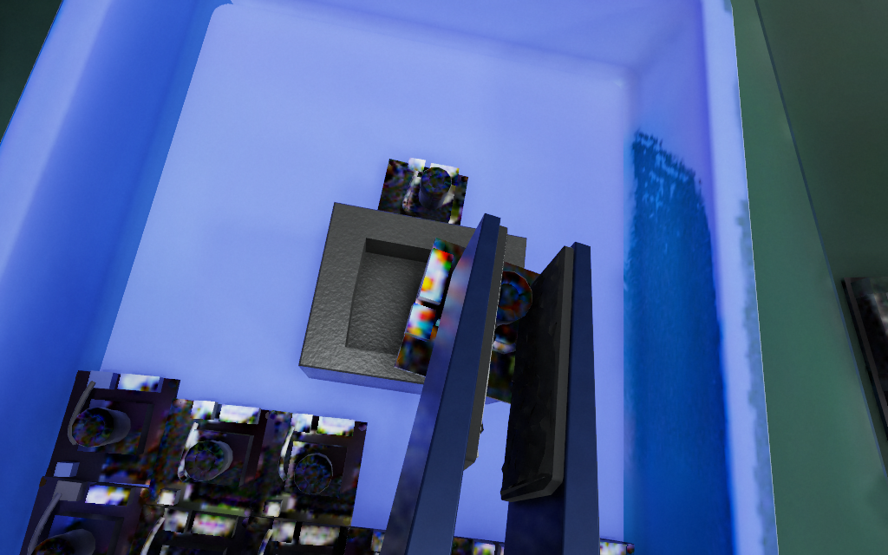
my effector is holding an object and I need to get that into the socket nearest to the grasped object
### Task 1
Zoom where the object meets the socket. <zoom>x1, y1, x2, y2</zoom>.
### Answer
<zoom>230, 115, 670, 555</zoom>
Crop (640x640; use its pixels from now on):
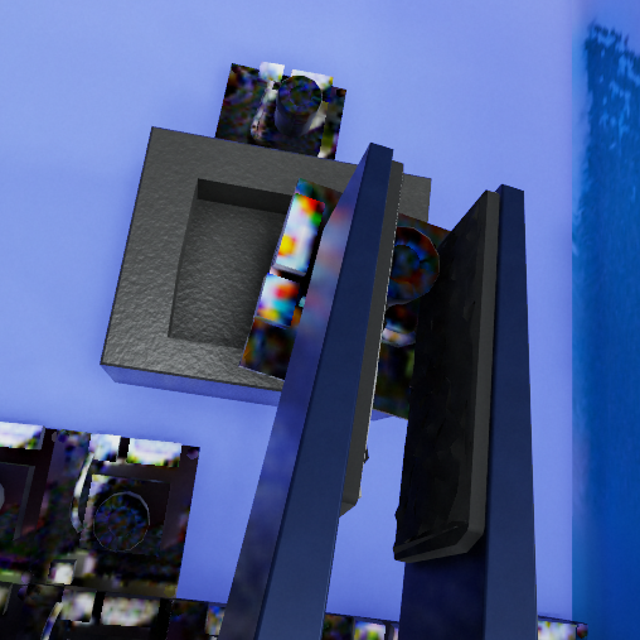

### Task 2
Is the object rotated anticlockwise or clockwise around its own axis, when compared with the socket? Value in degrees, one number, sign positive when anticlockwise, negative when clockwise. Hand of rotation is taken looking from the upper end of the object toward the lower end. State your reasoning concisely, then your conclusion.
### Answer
Across its lower end, its midline runs from x=268, y=271 to x=450, y=332
Matched to the socket, that would run from x=265, y=285 to x=452, y=318
So it's rolled about 8° clockwise
=> -8

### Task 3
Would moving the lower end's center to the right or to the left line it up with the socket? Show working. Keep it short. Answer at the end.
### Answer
Lower end at x=360, y=302, socket at x=263, y=268
Gap along the axis ≈ 36.9 mm
Pushed straight in, it lands at x=327, y=334
Its miss has a component of 63.9 px to the right
Scale that way ≈ 4.09 px/mm
Offset = 63.9 / 4.09 = 15.6 mm
=> left

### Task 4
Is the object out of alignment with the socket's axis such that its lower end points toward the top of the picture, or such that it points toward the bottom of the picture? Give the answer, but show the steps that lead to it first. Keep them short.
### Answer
Lower end at x=360, y=302
20 mm back along its center line: x=391, y=285
If it were straight, that would be at x=386, y=277
The difference has a component of 7.4 px toward the bottom of the picture
At about 5.78 px/mm, that's 7.4 / 5.78 = 1.3 mm
Its upper end leans asin(1.3 / 20) = 4° that way, so its lower end points toward the top of the picture
=> up

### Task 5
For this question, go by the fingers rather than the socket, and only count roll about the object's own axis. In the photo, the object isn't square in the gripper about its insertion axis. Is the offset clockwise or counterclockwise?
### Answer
Clockwise

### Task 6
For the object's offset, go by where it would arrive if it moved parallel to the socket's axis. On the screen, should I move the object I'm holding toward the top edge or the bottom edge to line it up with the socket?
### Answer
top

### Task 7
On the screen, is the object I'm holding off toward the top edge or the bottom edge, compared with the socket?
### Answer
bottom

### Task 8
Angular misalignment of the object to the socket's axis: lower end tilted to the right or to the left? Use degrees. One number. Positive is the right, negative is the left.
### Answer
-2

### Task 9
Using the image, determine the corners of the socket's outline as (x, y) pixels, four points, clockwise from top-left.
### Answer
x=195, y=177, x=354, y=206, x=335, y=363, x=164, y=336

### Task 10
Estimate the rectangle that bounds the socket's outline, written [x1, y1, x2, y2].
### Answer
[164, 177, 354, 363]

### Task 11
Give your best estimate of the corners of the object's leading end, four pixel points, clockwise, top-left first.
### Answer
x=297, y=182, x=471, y=243, x=427, y=427, x=238, y=366

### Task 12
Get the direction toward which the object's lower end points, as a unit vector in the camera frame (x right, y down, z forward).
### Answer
[-0.19, 0.23, 0.95]

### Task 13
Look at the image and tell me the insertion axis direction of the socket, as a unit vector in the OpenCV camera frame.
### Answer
[-0.16, 0.29, 0.94]

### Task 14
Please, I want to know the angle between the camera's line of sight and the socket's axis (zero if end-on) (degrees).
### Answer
15

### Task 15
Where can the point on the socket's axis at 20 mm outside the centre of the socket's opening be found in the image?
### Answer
x=272, y=245
